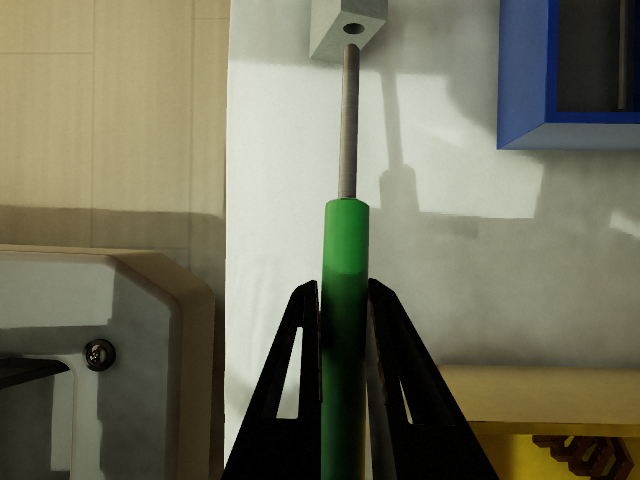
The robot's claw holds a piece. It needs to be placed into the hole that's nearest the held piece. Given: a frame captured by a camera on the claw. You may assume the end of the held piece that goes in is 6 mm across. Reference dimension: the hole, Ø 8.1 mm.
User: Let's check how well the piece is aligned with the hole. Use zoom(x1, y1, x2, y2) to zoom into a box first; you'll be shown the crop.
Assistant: zoom(300, 0, 460, 160)
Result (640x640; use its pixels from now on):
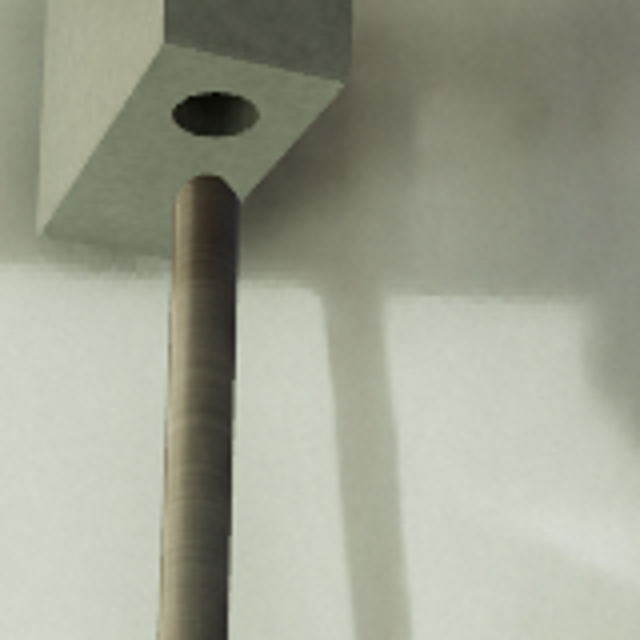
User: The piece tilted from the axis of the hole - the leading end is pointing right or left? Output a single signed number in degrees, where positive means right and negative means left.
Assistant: -1
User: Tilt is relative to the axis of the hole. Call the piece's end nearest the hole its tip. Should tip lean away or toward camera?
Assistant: toward
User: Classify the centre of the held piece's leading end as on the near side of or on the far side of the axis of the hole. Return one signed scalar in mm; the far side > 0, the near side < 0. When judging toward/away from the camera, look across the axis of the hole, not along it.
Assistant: -5
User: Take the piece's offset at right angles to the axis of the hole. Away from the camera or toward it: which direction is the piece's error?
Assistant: Toward the camera.
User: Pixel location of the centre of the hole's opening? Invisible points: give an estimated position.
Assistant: [215, 115]
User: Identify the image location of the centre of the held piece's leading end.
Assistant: [207, 187]
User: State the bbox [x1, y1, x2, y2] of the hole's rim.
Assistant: [172, 92, 258, 137]
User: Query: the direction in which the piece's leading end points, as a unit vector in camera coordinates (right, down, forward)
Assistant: [0.05, -0.97, 0.24]
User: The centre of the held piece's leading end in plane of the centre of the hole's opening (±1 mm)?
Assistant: no
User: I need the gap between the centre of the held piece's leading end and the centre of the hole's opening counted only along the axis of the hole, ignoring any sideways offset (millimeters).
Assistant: 9
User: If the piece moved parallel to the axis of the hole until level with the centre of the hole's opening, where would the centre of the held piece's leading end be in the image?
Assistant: [212, 84]
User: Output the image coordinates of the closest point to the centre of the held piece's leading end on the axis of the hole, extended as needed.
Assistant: [211, 214]
